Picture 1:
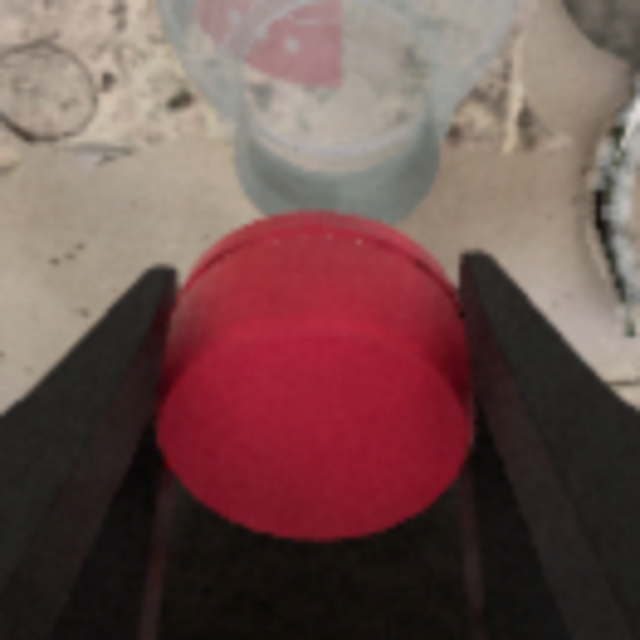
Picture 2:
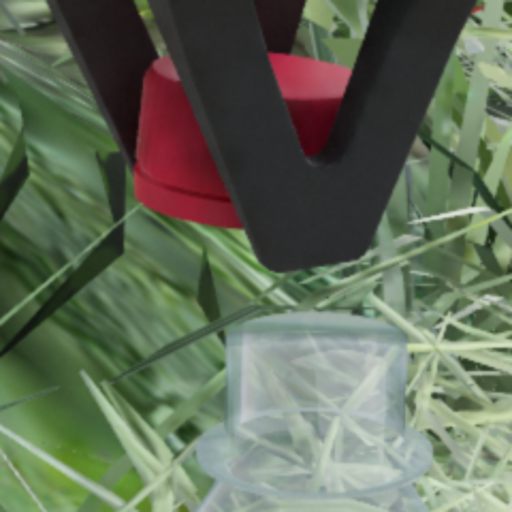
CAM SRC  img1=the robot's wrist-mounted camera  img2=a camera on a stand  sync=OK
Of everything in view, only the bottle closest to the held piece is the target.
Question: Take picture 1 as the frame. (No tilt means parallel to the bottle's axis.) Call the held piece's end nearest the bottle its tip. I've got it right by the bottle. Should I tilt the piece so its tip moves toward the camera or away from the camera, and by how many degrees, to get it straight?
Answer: Tip toward the camera, 5°
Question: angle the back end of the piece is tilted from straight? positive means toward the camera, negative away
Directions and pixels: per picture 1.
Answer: +5°
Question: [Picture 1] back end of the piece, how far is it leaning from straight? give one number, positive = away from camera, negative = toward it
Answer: -5°
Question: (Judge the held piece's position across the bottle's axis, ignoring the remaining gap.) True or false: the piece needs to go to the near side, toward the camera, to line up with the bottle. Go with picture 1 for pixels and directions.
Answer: True
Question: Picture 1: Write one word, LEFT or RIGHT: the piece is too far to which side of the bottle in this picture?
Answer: LEFT
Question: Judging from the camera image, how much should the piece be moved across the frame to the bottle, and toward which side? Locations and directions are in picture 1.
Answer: 1.9 mm toward the right
